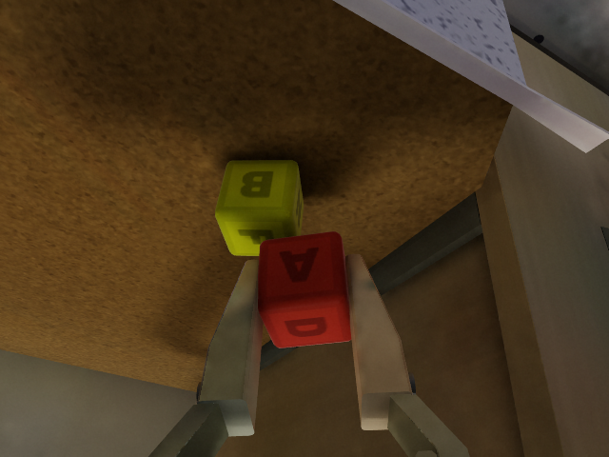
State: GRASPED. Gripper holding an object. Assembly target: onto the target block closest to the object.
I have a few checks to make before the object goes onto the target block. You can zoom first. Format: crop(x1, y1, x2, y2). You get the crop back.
crop(160, 80, 450, 370)
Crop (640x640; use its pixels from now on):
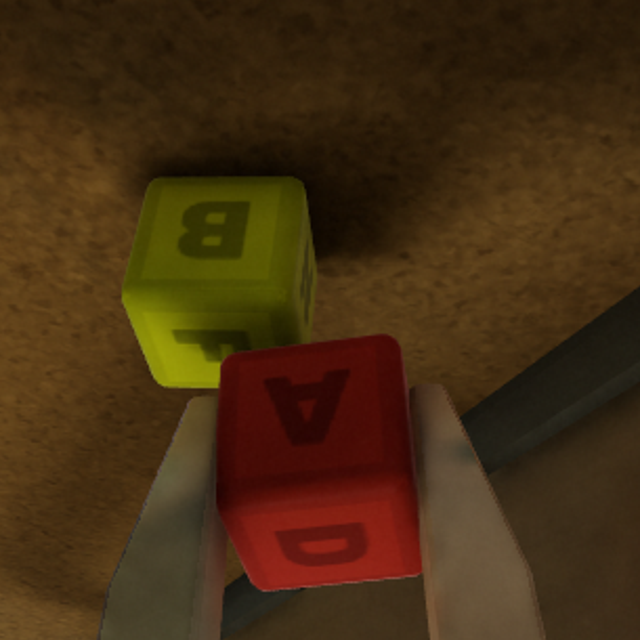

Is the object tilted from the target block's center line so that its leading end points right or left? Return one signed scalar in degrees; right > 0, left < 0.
-5.0

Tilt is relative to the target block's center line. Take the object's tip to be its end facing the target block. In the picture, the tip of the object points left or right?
left

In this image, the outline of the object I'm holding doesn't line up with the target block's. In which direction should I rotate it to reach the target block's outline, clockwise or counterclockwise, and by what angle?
Clockwise, 4.7°.

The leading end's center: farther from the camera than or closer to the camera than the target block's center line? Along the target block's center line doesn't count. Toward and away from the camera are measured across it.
Closer

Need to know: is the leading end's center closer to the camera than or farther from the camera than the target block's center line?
Closer

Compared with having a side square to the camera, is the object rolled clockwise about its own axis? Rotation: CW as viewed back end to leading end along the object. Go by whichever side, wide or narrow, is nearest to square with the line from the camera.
No

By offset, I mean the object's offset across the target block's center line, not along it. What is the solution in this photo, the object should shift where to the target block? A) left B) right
A

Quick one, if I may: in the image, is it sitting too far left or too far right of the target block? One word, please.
right

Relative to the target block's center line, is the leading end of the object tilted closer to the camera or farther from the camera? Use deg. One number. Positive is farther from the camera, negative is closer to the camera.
6.4

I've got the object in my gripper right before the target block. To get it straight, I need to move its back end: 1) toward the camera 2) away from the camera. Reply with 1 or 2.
2
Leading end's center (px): (322, 391)
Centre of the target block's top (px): (216, 349)
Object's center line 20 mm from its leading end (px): (324, 476)
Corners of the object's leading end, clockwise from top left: (221, 348), (395, 326), (412, 429), (258, 447)
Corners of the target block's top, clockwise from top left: (120, 300), (284, 302), (302, 392), (157, 390)
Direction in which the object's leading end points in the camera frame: [-0.02, -0.75, 0.66]
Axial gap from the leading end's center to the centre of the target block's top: 9 mm
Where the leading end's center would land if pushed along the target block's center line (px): (325, 355)
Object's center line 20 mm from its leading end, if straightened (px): (313, 481)
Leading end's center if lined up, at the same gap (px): (210, 384)
